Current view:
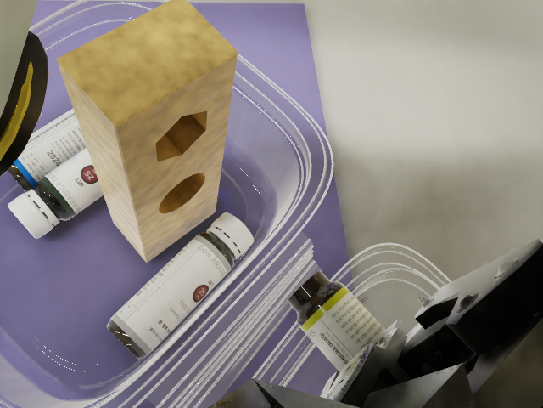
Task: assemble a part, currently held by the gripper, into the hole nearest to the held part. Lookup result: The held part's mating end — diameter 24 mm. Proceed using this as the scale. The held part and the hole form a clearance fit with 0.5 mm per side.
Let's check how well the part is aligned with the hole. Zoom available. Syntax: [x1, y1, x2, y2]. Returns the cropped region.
[90, 88, 410, 408]
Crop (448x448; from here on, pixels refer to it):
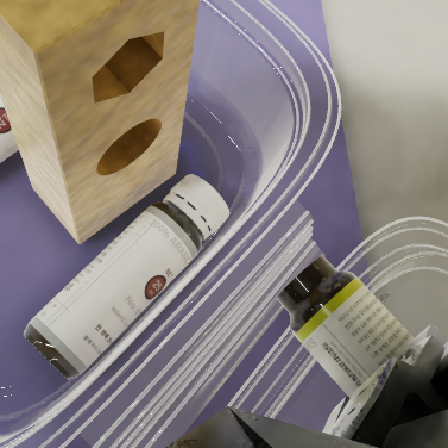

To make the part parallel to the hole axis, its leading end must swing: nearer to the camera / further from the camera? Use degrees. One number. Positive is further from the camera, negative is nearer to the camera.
-2.3

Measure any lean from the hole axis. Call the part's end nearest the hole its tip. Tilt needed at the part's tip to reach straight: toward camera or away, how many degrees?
Toward, 2.3°

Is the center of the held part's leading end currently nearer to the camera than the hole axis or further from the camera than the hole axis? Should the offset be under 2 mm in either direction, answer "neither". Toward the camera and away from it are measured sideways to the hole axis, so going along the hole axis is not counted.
neither

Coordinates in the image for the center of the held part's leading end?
(299, 277)

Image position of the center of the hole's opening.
(130, 147)

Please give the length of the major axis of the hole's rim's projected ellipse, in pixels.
82 px

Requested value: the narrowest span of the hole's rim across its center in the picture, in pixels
27 px

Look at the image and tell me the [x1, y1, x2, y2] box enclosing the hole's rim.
[96, 118, 161, 175]

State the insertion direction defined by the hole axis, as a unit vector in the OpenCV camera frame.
[-0.66, -0.72, 0.21]

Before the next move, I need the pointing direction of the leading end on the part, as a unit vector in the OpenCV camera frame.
[-0.66, -0.71, 0.25]

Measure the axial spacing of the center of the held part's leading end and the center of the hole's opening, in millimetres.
63.8 mm

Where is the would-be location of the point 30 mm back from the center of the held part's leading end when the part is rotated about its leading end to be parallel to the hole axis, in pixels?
(372, 358)

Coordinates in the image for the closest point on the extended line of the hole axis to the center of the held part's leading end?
(269, 305)

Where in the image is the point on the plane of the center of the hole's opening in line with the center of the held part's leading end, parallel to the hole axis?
(159, 120)
